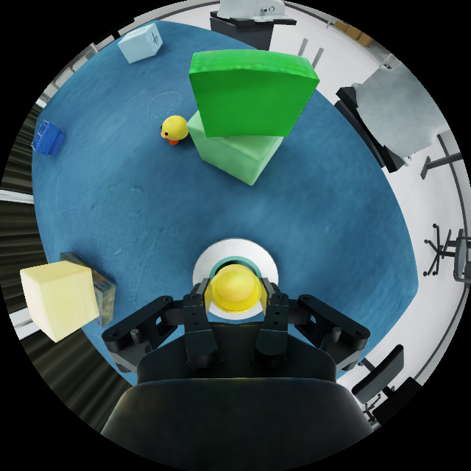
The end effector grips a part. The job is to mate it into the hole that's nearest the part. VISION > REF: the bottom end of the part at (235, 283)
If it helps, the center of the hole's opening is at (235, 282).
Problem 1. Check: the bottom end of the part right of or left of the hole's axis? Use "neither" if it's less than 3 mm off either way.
neither
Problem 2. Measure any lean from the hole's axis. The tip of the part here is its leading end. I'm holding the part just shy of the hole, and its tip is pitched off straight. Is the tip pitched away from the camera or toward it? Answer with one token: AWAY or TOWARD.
TOWARD
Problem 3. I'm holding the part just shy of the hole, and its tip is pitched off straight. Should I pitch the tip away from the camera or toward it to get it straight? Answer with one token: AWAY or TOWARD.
AWAY
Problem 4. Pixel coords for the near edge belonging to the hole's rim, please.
(234, 260)
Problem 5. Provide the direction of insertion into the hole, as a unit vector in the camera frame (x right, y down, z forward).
[-0.01, -0.02, 1.00]
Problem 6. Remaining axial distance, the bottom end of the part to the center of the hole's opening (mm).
Hard to tell at this size: probably 0 to 9 mm. A closer look would help.
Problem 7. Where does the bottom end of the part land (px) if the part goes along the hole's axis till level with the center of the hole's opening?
(235, 282)
